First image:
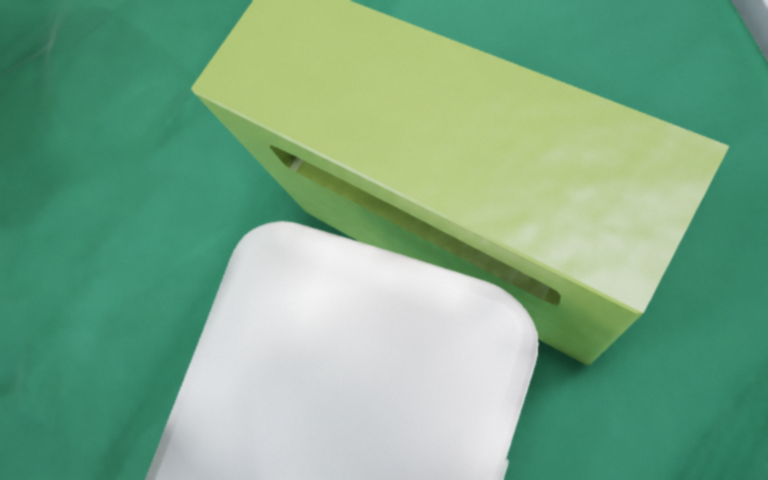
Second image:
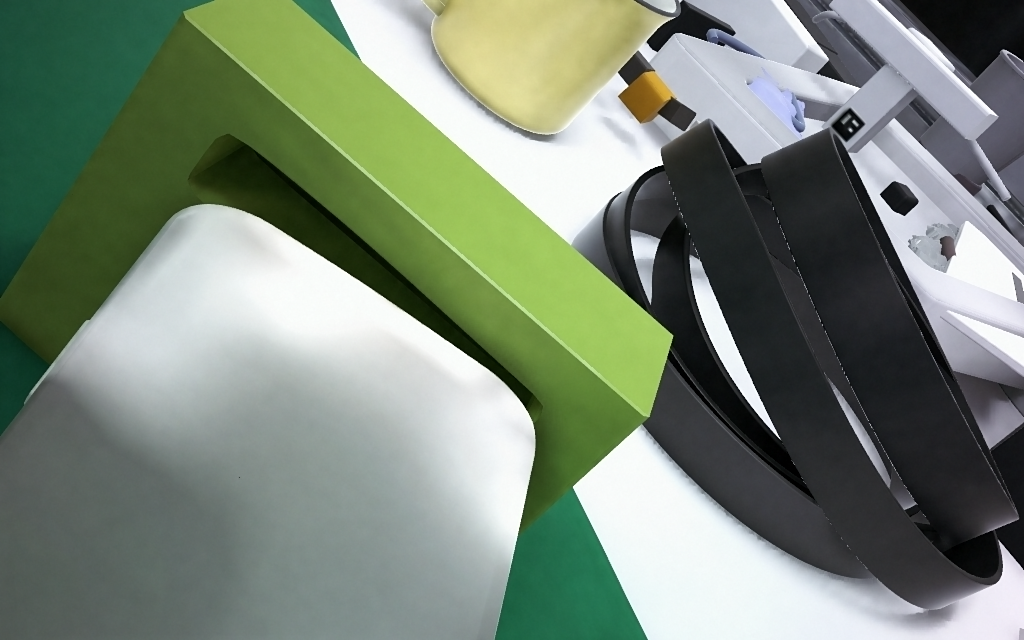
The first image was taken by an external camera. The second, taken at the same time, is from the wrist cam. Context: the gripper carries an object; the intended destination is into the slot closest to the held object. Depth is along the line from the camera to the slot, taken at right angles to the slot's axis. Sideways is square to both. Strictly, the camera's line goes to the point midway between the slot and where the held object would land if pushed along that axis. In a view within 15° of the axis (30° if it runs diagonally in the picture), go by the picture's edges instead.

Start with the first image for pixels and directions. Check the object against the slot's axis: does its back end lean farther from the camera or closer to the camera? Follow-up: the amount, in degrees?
farther, 2 degrees
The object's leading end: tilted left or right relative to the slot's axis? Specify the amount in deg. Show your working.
Leading end at (390, 253)
30 mm back along its center line: (346, 380)
If it were straight, that would be at (320, 368)
The difference has a component of 28.4 px right
At about 4.54 px/mm, that's 28.4 / 4.54 = 6.3 mm
Its back end leans asin(6.3 / 30) = 12° that way, so its leading end points left
Answer: left, 12 degrees
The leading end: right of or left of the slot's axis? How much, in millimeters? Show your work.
Leading end at (390, 253), slot at (404, 220)
Gap along the axis ≈ 8.8 mm
Pushed straight in, it lands at (410, 220)
Its miss has a component of 5.0 px right
Scale that way ≈ 4.29 px/mm
Offset = 5.0 / 4.29 = 1.2 mm
Answer: right, 1.2 mm
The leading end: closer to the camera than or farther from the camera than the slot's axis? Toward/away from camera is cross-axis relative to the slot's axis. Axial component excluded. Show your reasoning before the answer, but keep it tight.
The first image: leading end at (390, 253), slot at (404, 220)
The second image: leading end at (367, 311), slot at (367, 295)
Let g be the gap along the axis, d the offset away from the first image's camera, and s the offset to the right in the first image
s ≈ 1.2 mm
In the first image it looks 8.0 mm out along the axis: 0.98 g + 0.21 d = 8.0
In the second image it looks 2.2 mm out along the axis: 0.52 g + 0.82 d + 0.25 s = 2.2
Solving: g = 8.9 mm, d = -3.3 mm
Answer: closer
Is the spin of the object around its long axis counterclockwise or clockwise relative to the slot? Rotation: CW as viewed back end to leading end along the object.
counterclockwise
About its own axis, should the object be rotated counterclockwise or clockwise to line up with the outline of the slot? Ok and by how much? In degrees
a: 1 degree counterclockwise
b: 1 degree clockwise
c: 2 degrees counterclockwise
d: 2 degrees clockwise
d
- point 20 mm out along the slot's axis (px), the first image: (360, 293)
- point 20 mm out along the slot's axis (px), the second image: (326, 339)
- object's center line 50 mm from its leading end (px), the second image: (282, 507)
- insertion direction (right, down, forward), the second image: [0.24, -0.40, 0.88]
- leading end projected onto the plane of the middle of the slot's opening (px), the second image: (384, 293)
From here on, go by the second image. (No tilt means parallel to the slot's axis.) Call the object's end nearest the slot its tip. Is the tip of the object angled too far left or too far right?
Too far left
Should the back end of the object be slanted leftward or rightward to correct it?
It should be slanted leftward.
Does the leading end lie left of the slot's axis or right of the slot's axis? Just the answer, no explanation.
right
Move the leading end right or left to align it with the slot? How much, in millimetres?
left, 2.1 mm
